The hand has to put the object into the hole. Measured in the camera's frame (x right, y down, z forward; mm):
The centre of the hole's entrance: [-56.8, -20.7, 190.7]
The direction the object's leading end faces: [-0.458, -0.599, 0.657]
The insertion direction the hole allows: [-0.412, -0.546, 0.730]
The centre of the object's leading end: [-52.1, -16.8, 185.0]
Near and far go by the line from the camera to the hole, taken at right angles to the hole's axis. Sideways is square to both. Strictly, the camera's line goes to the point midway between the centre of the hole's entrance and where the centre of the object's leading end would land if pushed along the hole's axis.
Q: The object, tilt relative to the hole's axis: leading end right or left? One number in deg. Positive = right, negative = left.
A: -2

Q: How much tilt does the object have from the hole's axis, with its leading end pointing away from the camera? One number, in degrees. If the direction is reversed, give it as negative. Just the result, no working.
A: -5

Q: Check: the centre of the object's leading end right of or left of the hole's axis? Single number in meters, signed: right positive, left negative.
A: 0.0014
